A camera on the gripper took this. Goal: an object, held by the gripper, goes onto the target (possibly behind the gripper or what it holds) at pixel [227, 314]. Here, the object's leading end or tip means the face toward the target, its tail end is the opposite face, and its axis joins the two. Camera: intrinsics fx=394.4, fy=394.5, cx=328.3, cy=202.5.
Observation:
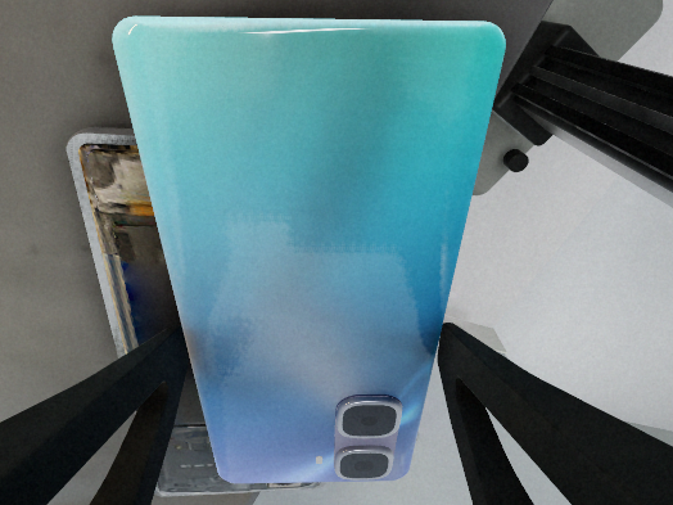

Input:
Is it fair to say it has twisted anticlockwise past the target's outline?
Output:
Yes
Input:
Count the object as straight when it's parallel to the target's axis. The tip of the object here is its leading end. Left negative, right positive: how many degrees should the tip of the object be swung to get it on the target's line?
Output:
-3°
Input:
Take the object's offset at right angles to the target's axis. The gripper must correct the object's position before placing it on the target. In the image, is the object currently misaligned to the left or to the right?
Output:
To the right
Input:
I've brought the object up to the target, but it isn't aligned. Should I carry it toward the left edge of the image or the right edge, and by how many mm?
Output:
The left edge, 24.7 mm
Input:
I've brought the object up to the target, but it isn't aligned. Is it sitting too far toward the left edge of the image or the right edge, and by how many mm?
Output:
The right edge, 24.7 mm
